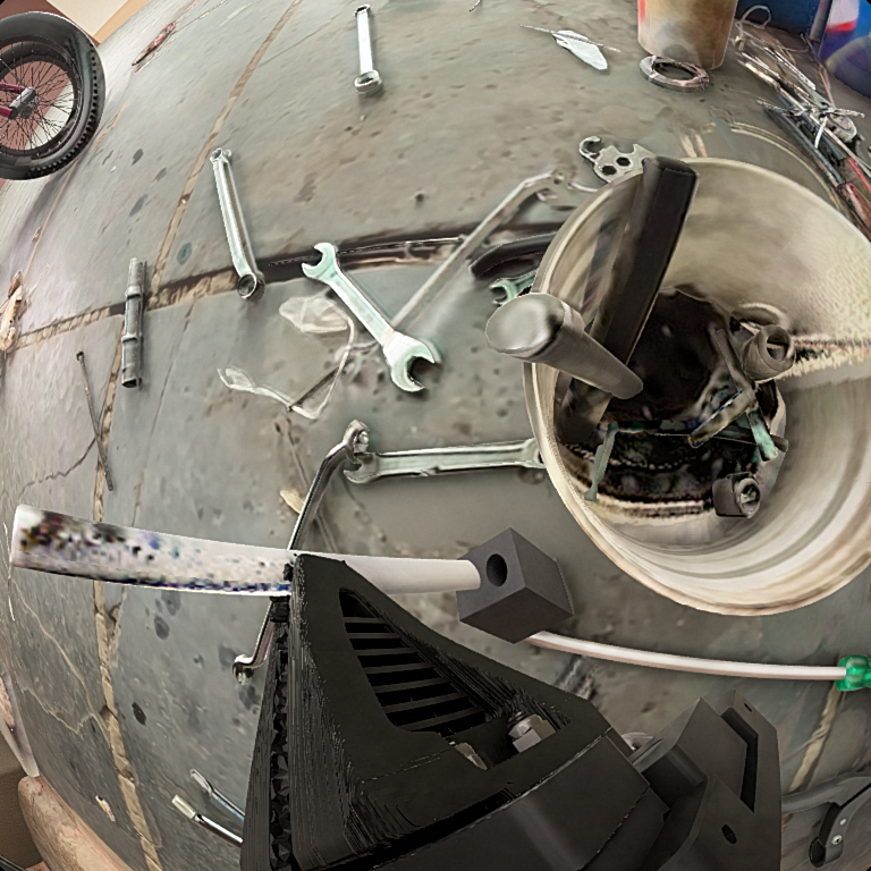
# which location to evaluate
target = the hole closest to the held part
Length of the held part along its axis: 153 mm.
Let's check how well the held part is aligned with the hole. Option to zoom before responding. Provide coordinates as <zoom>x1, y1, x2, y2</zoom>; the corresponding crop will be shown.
<zoom>370, 500, 530, 660</zoom>
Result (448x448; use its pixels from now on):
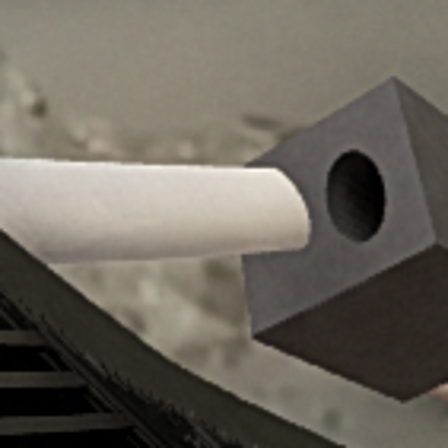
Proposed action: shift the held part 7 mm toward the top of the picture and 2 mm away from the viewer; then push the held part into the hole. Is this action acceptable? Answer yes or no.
No. Swing the held part's rear end 16° toward the top of the picture and 17° away from the viewer, pivoting on its leading end. Then make that move, and guide it straight in.
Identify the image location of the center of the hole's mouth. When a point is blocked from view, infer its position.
(355, 195)
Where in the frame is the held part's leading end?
(287, 208)
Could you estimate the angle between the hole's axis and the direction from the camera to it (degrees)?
43°
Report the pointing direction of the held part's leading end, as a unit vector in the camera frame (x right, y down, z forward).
[0.60, 0.25, 0.76]
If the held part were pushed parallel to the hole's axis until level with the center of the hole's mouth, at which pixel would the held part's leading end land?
(342, 239)
